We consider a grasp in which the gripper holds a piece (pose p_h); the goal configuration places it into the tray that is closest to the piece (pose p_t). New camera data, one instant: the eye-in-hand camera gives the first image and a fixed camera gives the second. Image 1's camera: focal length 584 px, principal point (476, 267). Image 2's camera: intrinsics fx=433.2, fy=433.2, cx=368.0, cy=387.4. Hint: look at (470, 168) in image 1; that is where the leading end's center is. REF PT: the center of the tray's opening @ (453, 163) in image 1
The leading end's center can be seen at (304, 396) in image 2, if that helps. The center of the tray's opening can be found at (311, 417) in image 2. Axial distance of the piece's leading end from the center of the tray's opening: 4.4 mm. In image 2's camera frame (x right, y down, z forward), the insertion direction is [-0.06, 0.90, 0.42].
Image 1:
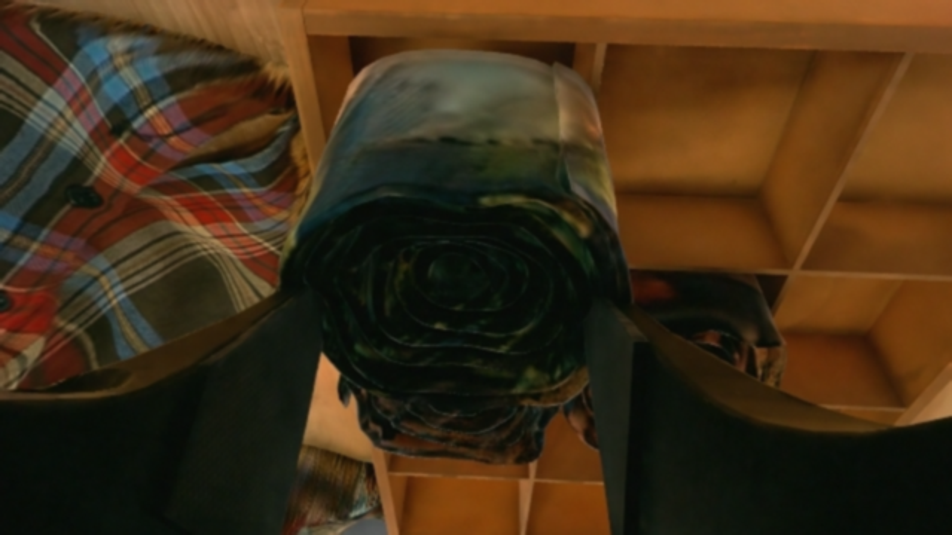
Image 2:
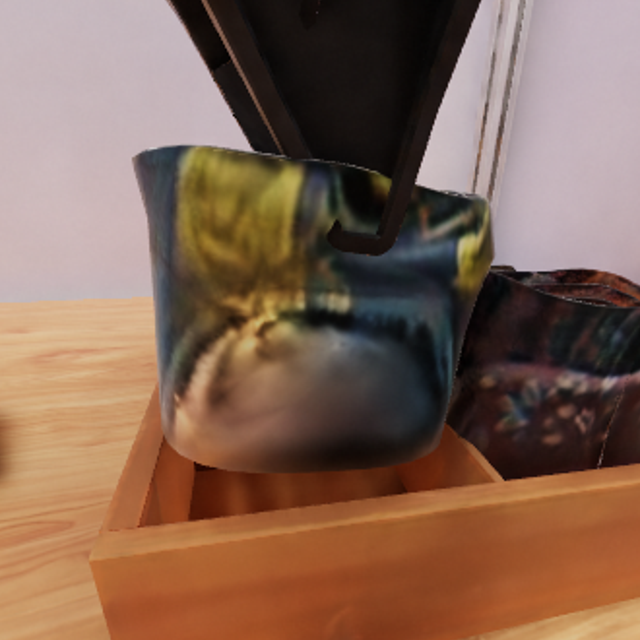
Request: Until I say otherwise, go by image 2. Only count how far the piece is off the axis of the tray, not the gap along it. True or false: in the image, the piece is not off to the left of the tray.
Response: False
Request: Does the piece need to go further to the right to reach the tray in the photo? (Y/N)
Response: Y
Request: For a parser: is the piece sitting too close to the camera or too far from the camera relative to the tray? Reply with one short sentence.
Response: It is too far from the camera.
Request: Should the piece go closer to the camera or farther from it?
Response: Closer
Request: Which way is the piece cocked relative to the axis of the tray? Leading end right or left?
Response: left
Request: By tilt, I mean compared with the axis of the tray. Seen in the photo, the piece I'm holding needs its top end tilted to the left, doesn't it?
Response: Yes
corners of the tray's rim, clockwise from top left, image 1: (305, 32), (598, 41), (564, 261), (346, 253)
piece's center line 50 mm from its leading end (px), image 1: (460, 287)
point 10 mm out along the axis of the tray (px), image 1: (451, 181)
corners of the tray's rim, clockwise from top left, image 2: (181, 372), (395, 362), (498, 484), (136, 531)
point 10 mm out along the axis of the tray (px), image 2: (311, 388)
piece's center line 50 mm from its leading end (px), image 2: (317, 227)
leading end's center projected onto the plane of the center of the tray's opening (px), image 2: (304, 409)
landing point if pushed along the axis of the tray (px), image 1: (471, 161)
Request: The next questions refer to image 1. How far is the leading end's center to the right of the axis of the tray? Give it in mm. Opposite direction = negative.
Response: 5.7
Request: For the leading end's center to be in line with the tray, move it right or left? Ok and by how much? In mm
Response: left, 5.7 mm
